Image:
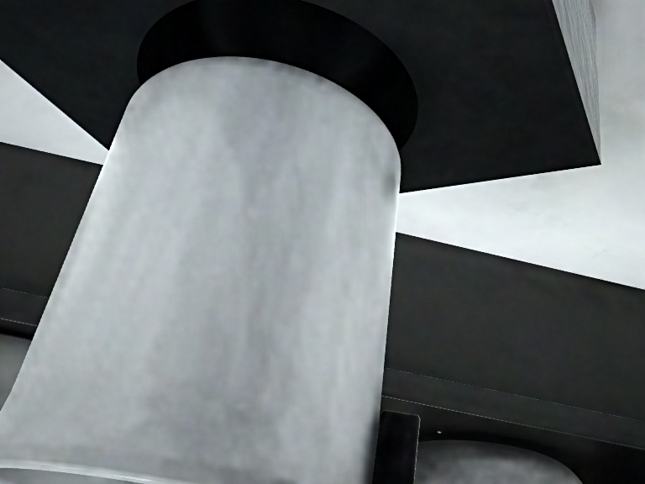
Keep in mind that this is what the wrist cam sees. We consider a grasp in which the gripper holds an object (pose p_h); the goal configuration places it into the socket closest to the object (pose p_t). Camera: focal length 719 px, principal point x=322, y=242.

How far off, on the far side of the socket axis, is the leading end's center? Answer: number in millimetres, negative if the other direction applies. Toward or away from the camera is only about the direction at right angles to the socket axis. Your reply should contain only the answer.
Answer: -3.1

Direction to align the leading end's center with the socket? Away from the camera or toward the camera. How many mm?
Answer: 3.1 mm away

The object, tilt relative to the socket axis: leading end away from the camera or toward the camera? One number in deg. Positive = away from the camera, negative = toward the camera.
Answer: -1

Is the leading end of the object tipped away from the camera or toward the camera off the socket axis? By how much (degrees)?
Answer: 1° toward

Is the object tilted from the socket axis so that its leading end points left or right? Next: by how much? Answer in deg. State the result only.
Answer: 0°
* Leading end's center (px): x=266, y=140
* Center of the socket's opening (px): x=276, y=102
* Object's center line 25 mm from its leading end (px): x=244, y=234
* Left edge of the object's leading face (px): x=138, y=109
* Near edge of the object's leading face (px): x=285, y=57
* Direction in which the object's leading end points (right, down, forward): [0.16, -0.88, 0.45]

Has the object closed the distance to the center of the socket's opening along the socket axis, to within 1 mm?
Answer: No
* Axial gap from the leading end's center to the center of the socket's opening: 13.8 mm
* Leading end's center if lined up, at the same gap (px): x=266, y=148
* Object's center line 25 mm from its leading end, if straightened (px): x=245, y=233
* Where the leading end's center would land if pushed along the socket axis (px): x=277, y=94
